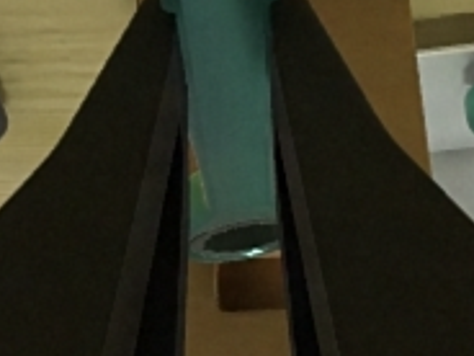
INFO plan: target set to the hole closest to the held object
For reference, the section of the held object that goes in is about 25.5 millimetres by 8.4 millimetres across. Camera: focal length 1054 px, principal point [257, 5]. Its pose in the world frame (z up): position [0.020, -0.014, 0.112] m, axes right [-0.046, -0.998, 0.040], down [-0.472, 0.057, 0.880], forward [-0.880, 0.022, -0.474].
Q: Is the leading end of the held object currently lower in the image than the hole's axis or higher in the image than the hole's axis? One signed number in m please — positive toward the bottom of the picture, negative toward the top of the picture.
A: -0.0036
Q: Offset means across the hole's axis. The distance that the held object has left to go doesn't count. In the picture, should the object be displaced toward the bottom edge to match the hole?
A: Yes
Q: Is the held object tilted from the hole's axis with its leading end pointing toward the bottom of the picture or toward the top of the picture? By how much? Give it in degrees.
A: 0 deg
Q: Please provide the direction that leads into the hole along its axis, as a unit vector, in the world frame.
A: [-1.00, 0.04, 0.00]
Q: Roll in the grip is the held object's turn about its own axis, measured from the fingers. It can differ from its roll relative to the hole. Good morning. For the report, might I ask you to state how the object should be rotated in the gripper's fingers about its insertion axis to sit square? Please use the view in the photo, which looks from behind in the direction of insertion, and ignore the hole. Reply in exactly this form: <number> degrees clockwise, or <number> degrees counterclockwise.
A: 8 degrees clockwise
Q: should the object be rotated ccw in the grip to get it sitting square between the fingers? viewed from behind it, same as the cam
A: no
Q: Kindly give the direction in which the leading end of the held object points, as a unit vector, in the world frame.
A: [-1.00, 0.03, 0.01]
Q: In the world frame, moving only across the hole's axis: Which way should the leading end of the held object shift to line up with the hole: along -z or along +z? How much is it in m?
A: 0.0040 m +z
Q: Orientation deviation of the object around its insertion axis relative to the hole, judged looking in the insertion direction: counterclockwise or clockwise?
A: counterclockwise
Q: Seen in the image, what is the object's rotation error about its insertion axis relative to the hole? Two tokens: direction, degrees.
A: anticlockwise 8
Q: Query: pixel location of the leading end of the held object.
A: [242, 236]
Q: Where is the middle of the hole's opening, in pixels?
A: [297, 272]
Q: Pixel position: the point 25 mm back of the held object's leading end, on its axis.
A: [238, 190]
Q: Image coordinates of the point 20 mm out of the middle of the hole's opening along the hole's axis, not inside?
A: [300, 241]
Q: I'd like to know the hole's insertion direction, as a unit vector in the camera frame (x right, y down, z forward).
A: [0.01, 0.47, 0.88]
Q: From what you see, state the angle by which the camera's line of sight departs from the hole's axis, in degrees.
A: 14
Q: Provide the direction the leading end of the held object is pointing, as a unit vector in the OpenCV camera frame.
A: [0.01, 0.48, 0.88]
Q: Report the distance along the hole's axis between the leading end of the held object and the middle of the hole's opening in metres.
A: Can't tell exactly from nearly end-on: roughly 0.0000 to 0.0180 m. A look from the side would settle it.
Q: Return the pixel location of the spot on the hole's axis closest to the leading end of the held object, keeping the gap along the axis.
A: [298, 257]
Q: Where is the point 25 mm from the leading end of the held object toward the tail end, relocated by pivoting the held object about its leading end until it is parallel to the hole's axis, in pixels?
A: [239, 191]
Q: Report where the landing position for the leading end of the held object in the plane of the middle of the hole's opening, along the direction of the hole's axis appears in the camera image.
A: [243, 252]
